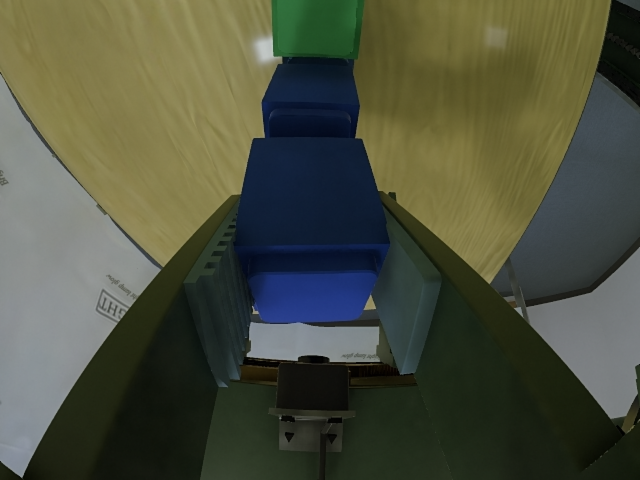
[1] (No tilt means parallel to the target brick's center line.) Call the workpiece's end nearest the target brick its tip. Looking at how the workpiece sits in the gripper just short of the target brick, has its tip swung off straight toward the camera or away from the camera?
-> Its tip has swung 2° away from the camera.
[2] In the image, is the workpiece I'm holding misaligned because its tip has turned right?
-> No
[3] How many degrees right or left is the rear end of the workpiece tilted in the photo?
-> 4° right.
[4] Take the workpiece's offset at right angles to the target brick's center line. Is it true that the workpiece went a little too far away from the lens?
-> Yes
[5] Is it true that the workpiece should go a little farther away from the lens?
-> No
